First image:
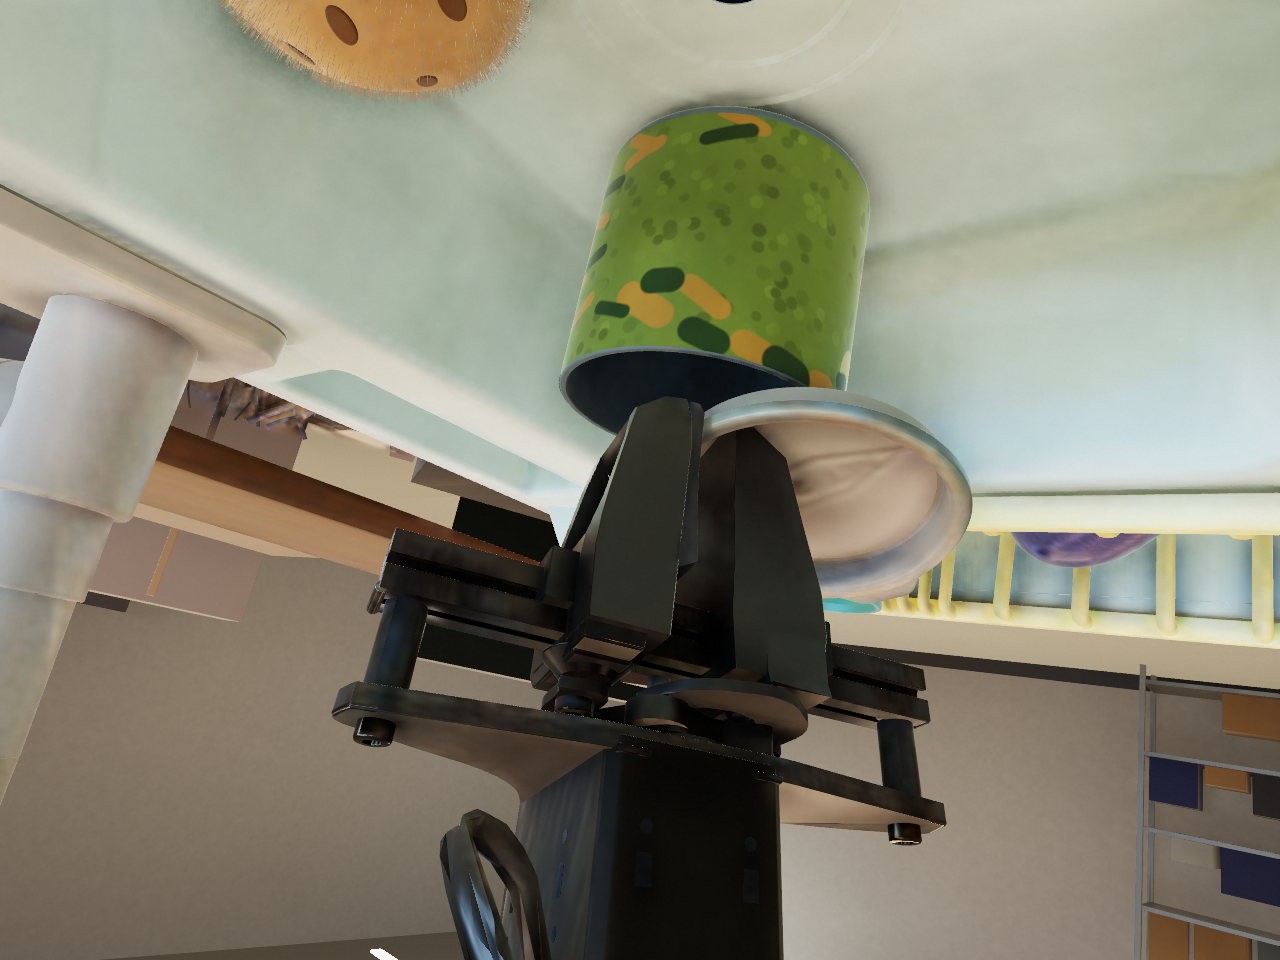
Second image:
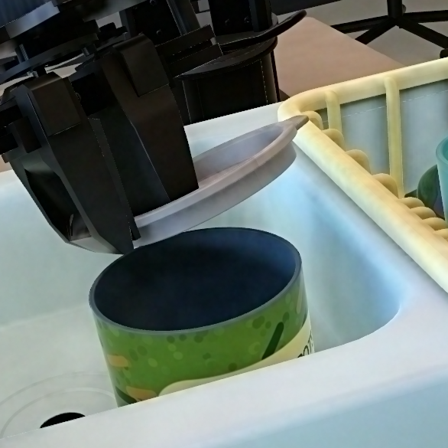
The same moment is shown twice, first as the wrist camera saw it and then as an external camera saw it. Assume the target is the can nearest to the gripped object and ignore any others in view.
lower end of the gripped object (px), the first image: (804, 483)
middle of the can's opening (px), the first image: (696, 414)
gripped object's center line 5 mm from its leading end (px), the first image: (804, 502)
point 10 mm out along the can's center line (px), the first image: (688, 456)
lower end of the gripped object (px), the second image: (210, 198)
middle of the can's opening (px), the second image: (193, 274)
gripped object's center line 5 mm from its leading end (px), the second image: (203, 184)
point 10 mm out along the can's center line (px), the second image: (187, 244)
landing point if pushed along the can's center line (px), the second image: (217, 234)
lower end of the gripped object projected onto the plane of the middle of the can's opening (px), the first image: (812, 428)
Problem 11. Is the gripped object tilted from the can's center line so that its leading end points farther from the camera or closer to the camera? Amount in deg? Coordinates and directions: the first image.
20° farther
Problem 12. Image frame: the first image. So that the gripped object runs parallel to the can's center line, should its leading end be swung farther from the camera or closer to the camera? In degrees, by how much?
20° closer
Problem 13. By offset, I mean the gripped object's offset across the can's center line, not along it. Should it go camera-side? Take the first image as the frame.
No.
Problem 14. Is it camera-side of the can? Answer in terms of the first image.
Yes.
